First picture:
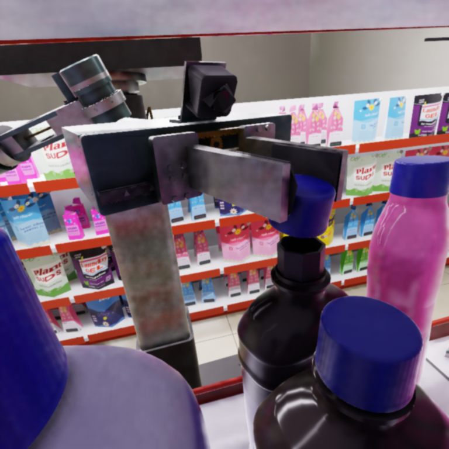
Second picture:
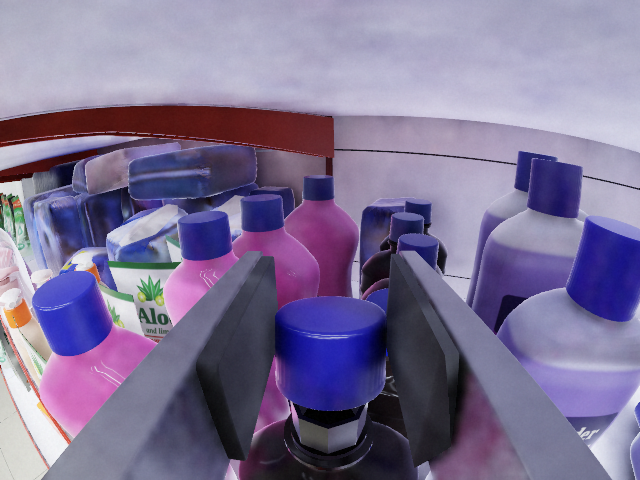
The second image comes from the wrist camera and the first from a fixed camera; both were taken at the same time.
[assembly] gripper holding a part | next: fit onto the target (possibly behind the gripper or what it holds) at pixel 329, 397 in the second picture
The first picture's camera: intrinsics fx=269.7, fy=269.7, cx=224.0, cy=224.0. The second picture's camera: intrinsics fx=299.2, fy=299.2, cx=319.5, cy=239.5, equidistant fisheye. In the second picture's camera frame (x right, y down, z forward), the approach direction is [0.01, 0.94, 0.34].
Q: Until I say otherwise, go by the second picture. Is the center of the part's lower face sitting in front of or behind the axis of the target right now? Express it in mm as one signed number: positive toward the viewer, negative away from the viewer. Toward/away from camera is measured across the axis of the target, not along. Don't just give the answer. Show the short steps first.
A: The second picture: leading end at (330, 378), target at (329, 397)
The first picture: leading end at (296, 220), target at (301, 244)
Let g be the gap along the axis, d the offset away from the second picture's camera, and s the offset to the right in the second picture
s ≈ 0.3 mm
In the second picture it looks 5.1 mm out along the axis: 0.64 g + 0.77 d = 5.1
In the first picture it looks 11.1 mm out along the axis: 0.89 g - 0.29 d - 0.35 s = 11.1
Solving: g = 11.6 mm, d = -3.0 mm
Answer: 3.0

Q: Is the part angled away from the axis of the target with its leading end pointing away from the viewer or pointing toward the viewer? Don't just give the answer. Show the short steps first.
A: Leading end at (330, 378)
10 mm back along its center line: (330, 345)
If it were straight, that would be at (330, 350)
The difference has a component of 5.8 px away from the viewer
At about 2.59 px/mm, that's 5.8 / 2.59 = 2.2 mm
Its top leans asin(2.2 / 10) = 13° that way, so its leading end points toward the viewer
Answer: Toward
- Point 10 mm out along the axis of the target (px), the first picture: (301, 225)
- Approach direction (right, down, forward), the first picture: [0.08, 0.92, 0.38]
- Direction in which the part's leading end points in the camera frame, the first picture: [-0.05, 0.83, 0.55]
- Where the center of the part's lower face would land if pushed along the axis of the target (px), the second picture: (330, 404)
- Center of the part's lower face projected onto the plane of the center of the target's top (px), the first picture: (296, 242)

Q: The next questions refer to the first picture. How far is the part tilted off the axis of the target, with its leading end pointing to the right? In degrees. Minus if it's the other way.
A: -10

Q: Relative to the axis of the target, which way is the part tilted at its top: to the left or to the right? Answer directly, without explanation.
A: Right

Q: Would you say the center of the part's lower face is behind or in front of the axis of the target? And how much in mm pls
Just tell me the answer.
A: Behind, 1.7 mm
